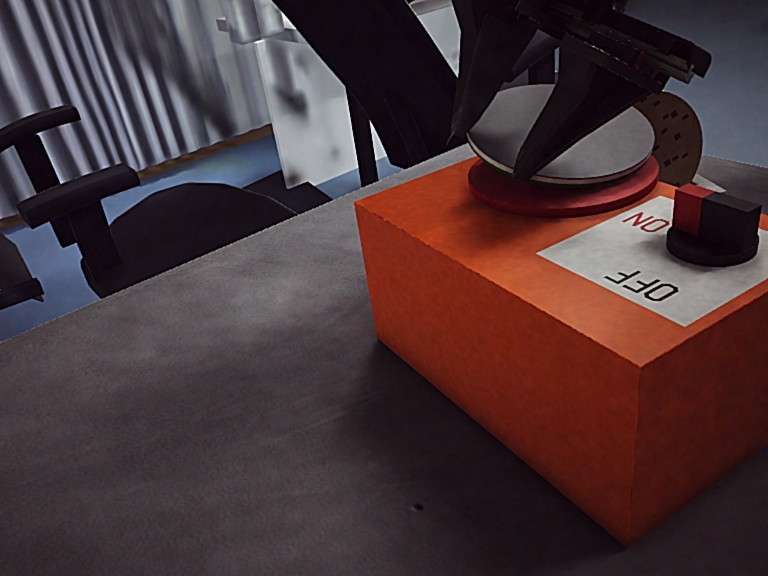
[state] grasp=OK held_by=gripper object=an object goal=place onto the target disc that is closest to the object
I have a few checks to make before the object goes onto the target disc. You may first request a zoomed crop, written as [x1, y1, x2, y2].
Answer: [400, 30, 710, 340]
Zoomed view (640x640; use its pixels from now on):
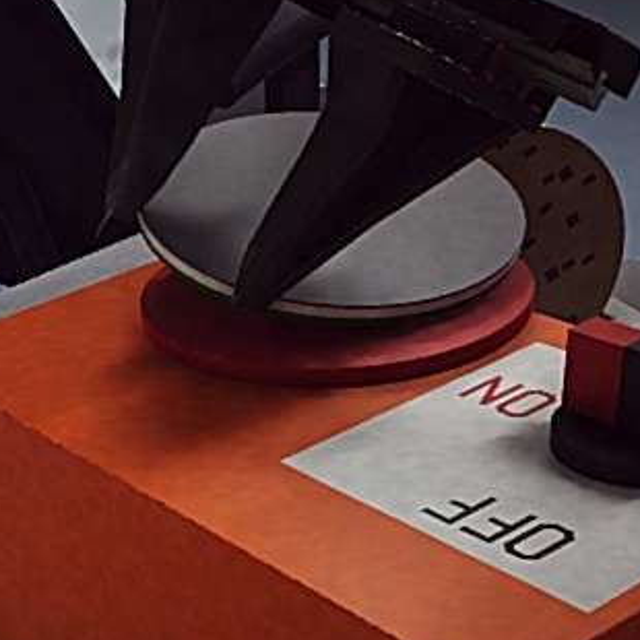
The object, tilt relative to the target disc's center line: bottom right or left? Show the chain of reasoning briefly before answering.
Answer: Bottom at (325, 217)
10 mm back along its center line: (330, 187)
If it were straight, that would be at (325, 184)
The difference has a component of 5.2 px right
At about 3.51 px/mm, that's 5.2 / 3.51 = 1.5 mm
Its tail end leans asin(1.5 / 10) = 9° that way, so its bottom points left
=> Left
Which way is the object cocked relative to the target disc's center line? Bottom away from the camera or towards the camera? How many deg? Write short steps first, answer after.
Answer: If it were straight, the object would be seen about 70° from end-on
It's seen about 60° from end-on
Its tail end leans 70 - 60 = 10° towards the camera, so its bottom points away from the camera
=> Away, 10°
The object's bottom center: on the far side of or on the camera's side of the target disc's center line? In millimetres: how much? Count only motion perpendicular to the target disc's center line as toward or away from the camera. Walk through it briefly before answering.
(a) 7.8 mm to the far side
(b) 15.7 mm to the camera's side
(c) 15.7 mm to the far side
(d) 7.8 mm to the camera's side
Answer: Bottom at (325, 217), target disc at (330, 286)
Gap along the axis ≈ 15.5 mm
Pushed straight on, it lands at (325, 266)
Its miss has a component of 20.0 px away from the camera
Scale that way ≈ 1.27 px/mm
Offset = 20.0 / 1.27 = 15.7 mm
=> c
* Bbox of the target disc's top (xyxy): [140, 219, 534, 368]
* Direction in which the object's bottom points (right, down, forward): [0.02, 0.73, 0.68]
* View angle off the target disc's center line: 68°
